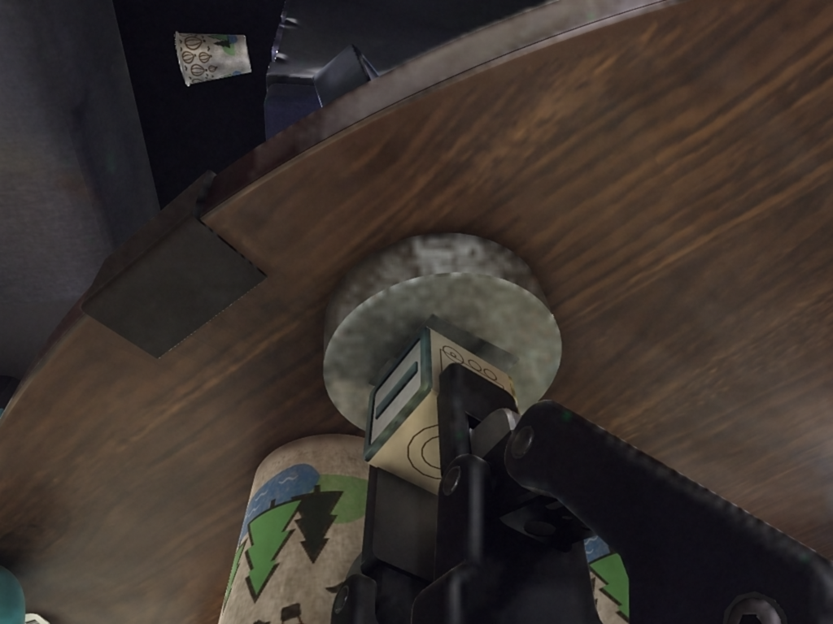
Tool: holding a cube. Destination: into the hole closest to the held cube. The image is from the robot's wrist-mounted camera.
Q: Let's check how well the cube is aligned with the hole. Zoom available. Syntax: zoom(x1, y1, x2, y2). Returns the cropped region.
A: zoom(260, 220, 540, 500)
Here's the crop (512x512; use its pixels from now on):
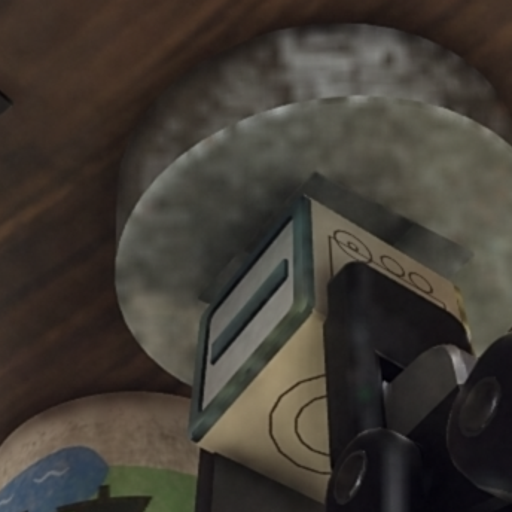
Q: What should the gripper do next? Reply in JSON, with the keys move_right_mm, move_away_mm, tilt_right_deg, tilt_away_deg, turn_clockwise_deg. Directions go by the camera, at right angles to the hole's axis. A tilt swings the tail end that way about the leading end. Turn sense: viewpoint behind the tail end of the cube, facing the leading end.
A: {"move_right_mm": 2.0, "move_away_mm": 0.4, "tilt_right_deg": 4, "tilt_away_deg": 11, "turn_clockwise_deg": 1}
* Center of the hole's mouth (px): [336, 276]
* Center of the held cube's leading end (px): [328, 300]
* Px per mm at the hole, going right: 6.0
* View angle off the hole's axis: 46.0°
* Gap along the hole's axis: 5.5 mm
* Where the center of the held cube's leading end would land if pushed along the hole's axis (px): [324, 276]
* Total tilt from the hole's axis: 11.7°
